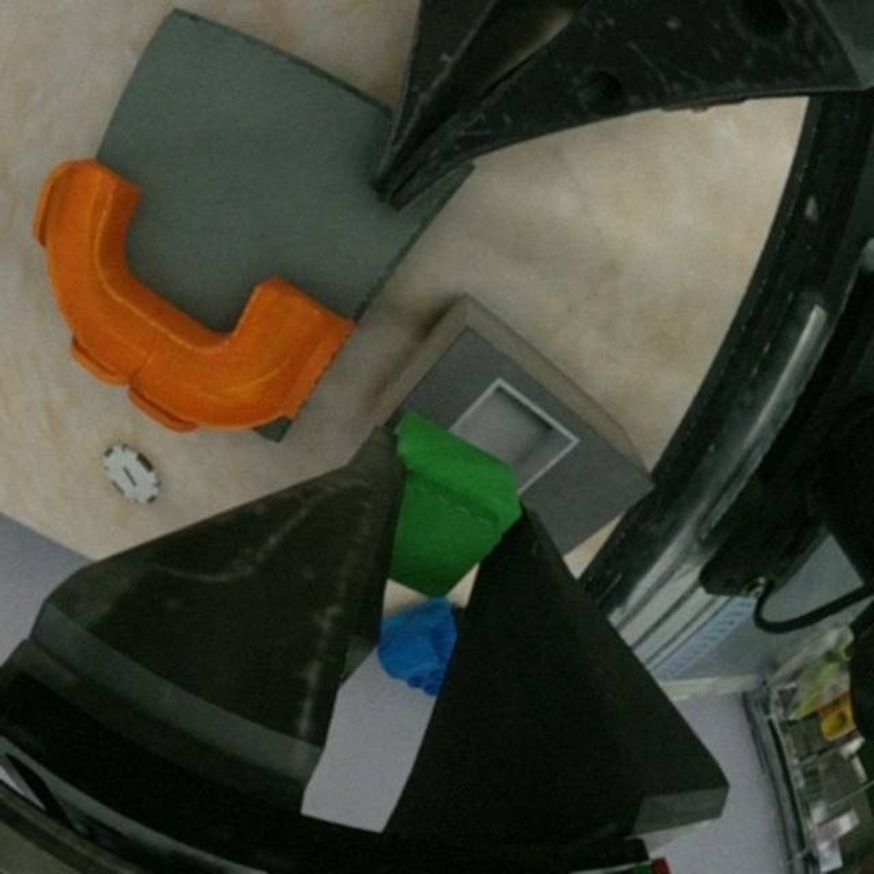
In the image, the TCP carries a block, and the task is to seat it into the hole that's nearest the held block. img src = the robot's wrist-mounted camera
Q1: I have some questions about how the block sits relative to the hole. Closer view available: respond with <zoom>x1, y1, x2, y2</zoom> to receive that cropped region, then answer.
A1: <zoom>220, 340, 680, 800</zoom>
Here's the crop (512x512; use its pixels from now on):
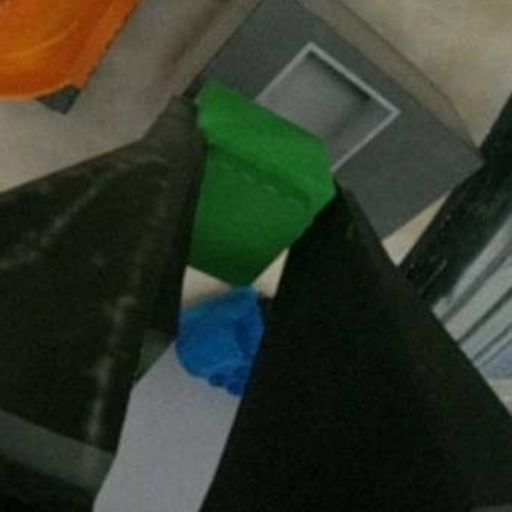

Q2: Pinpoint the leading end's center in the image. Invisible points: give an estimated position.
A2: (231, 159)

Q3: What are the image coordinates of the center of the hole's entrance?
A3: (312, 122)

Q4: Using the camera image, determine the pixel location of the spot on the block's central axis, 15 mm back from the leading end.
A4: (226, 200)

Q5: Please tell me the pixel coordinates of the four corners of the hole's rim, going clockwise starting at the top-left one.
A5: (311, 48), (393, 113), (313, 183), (232, 130)

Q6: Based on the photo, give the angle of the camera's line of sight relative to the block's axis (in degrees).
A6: 34

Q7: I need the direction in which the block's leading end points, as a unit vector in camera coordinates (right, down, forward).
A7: [0.04, -0.47, 0.88]

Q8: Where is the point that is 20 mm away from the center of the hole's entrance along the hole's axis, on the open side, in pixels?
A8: (319, 169)

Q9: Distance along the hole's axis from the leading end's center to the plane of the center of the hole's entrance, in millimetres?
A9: 22.3 mm

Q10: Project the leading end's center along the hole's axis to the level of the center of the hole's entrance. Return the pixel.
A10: (236, 106)

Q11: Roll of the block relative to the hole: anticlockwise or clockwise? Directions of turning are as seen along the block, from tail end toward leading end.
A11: Anticlockwise

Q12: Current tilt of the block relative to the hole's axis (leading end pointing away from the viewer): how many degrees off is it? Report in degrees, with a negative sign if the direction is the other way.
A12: 5

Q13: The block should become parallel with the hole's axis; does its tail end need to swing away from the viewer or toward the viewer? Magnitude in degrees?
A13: 5° away

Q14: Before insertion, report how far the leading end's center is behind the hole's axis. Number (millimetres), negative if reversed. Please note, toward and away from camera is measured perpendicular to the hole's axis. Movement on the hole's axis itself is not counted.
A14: -5.7

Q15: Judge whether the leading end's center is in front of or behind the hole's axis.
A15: In front

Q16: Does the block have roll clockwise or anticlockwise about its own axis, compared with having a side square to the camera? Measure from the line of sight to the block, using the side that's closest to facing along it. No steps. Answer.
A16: Clockwise

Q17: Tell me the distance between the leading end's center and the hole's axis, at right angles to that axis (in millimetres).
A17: 21.3
